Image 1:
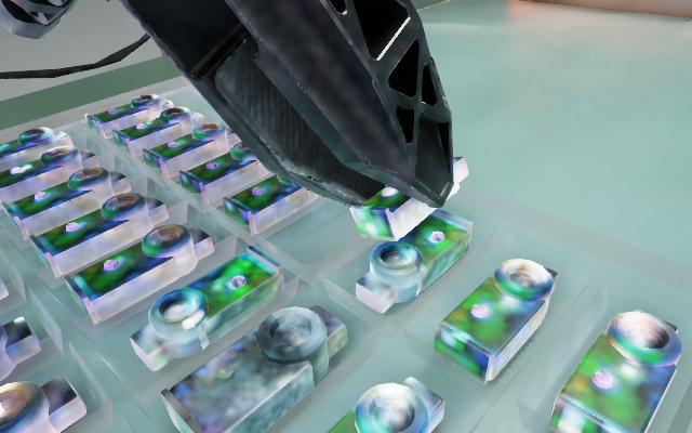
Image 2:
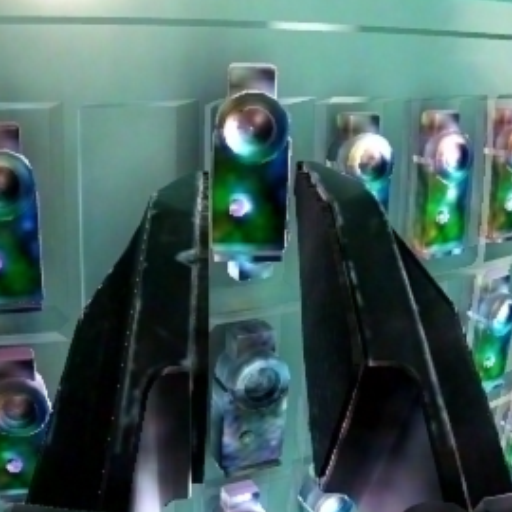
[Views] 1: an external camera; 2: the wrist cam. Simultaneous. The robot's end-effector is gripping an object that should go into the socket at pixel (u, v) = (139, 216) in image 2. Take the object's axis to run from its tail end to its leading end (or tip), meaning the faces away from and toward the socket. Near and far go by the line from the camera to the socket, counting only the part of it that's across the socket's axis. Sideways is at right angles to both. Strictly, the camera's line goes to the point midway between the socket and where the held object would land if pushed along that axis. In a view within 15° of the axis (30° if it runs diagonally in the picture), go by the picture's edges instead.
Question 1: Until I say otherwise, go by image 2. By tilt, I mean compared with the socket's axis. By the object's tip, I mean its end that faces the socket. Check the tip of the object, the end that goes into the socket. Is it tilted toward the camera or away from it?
Away from it
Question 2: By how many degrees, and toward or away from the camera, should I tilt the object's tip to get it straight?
16 degrees, toward the camera.
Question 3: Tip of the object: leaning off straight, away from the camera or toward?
Away
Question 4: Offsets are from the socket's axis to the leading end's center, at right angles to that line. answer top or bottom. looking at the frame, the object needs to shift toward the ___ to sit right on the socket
bottom
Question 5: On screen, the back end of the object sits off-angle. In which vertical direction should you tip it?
Up
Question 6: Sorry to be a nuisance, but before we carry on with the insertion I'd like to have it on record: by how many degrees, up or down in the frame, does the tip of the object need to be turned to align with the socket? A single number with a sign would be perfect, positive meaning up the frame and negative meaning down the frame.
-14°
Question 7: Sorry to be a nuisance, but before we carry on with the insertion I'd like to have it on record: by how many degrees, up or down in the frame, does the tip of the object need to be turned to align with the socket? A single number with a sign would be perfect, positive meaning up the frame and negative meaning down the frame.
-14°
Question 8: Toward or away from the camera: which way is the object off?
Away from the camera
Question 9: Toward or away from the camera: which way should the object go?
Toward the camera
